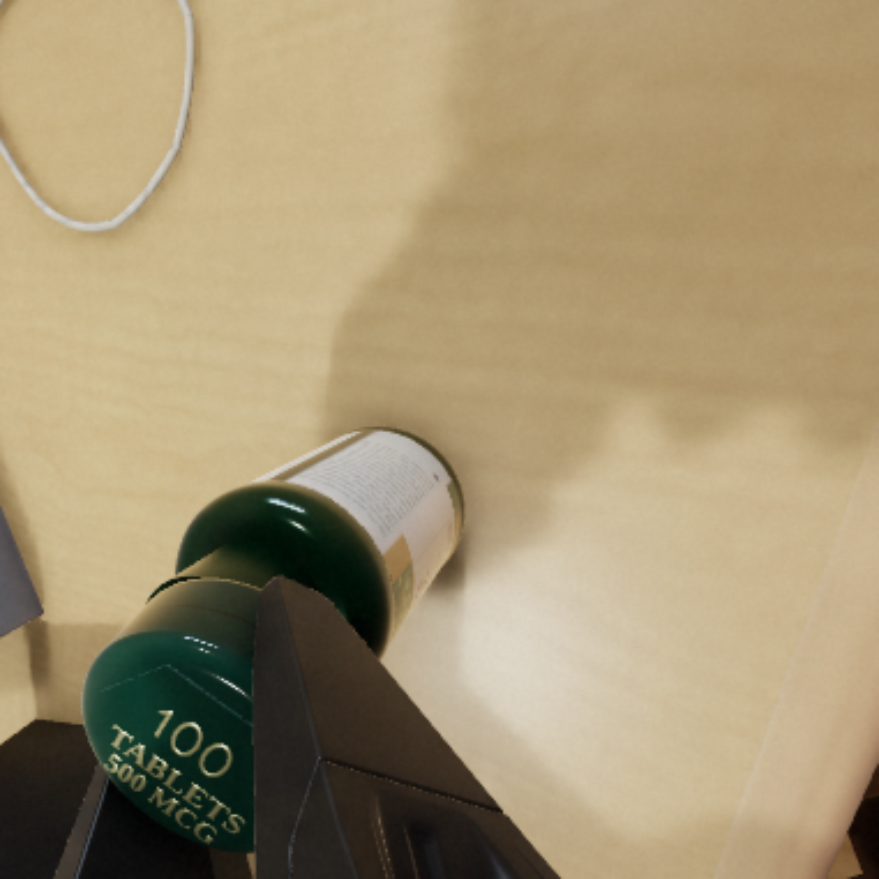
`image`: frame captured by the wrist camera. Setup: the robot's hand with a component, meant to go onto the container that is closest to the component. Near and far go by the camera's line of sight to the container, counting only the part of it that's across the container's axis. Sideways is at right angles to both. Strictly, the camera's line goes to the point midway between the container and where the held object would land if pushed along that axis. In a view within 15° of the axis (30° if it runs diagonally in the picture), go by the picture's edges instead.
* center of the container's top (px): (207, 655)
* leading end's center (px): (236, 678)
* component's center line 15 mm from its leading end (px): (199, 742)
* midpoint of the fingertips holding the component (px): (212, 663)
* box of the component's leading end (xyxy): [134, 576, 351, 771]
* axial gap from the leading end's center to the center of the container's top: 4.2 mm
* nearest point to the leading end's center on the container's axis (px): (194, 667)
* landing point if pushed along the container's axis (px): (248, 666)
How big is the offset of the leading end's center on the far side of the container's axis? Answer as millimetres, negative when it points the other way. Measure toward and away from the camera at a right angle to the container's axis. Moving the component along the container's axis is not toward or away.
-6.0
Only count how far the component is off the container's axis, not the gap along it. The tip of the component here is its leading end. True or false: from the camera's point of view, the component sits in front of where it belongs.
True
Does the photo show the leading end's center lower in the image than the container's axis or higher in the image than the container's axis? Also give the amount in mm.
lower, 6.3 mm
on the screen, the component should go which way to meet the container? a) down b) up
b
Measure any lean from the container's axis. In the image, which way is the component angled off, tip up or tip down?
Tip up
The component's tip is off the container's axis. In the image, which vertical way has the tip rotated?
Up
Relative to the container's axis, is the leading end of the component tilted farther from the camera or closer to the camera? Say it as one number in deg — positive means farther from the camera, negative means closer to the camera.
1
